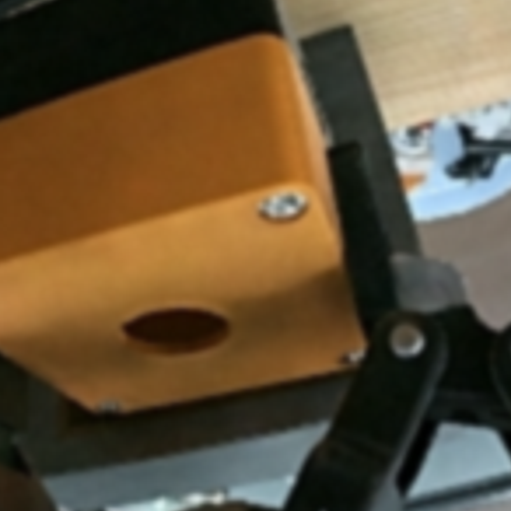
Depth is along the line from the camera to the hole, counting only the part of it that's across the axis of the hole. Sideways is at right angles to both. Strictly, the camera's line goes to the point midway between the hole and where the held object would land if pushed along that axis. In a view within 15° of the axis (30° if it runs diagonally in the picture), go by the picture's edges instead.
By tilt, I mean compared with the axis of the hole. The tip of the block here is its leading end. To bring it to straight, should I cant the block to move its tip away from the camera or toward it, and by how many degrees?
Tip toward the camera, 5°

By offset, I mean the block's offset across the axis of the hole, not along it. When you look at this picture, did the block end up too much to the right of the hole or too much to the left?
right

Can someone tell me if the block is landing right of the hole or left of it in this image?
It's landing right of it.

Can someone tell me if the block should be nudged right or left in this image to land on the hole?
It should be nudged left.

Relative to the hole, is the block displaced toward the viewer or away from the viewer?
Toward the viewer
